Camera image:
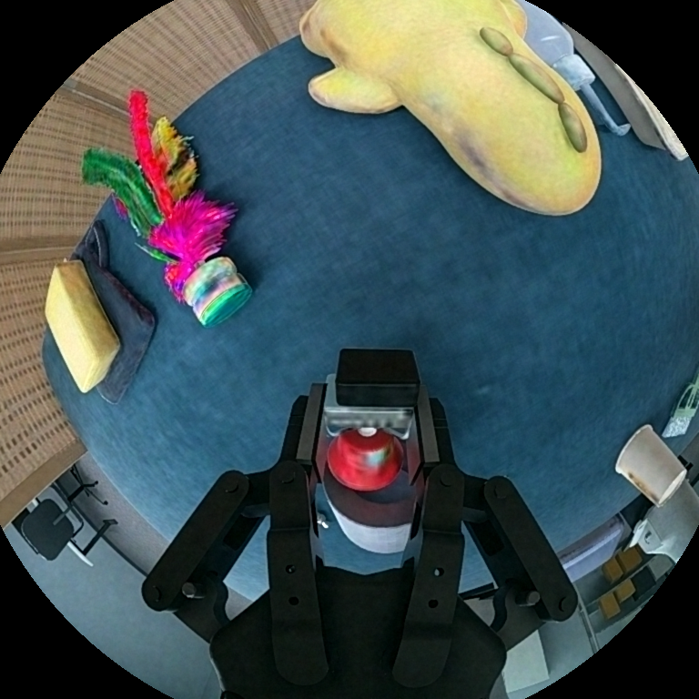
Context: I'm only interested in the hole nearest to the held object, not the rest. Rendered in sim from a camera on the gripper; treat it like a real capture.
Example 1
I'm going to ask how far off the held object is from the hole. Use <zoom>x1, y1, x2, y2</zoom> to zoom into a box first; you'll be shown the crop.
<zoom>260, 370, 470, 580</zoom>
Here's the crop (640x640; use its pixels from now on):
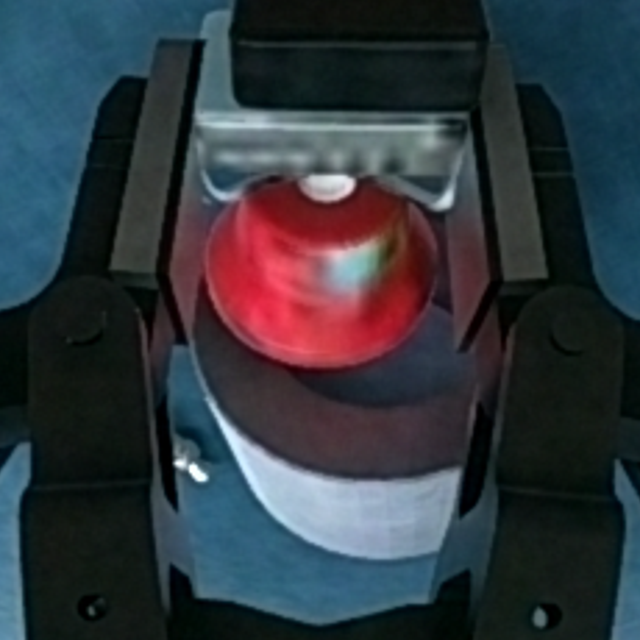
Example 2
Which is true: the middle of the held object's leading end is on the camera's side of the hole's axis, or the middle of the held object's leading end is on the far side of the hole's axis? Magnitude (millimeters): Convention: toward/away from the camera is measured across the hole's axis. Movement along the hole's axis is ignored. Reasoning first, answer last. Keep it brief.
Leading end at (321, 273), hole at (382, 303)
Gap along the axis ≈ 2.2 mm
Pushed straight in, it lands at (322, 279)
Its miss has a component of 30.5 px away from the camera
Scale that way ≈ 4.71 px/mm
Offset = 30.5 / 4.71 = 6.5 mm
=> far side, 6.5 mm
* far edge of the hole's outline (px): (368, 212)
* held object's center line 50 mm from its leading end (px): (332, 65)
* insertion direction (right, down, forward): [0.13, 0.83, 0.54]
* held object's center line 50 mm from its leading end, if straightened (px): (286, 66)
